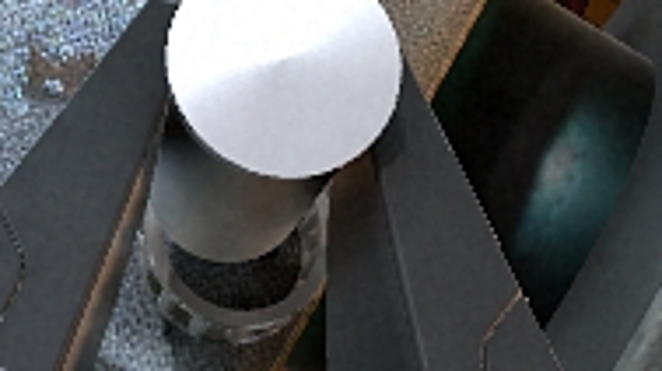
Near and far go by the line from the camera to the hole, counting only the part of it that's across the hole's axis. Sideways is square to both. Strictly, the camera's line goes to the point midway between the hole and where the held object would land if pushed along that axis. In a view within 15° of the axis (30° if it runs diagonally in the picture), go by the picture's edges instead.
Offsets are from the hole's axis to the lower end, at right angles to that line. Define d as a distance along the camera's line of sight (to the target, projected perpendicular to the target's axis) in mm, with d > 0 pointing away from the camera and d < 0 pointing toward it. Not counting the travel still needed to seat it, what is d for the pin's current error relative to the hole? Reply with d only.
2
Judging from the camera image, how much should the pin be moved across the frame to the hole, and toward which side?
5 mm toward the right
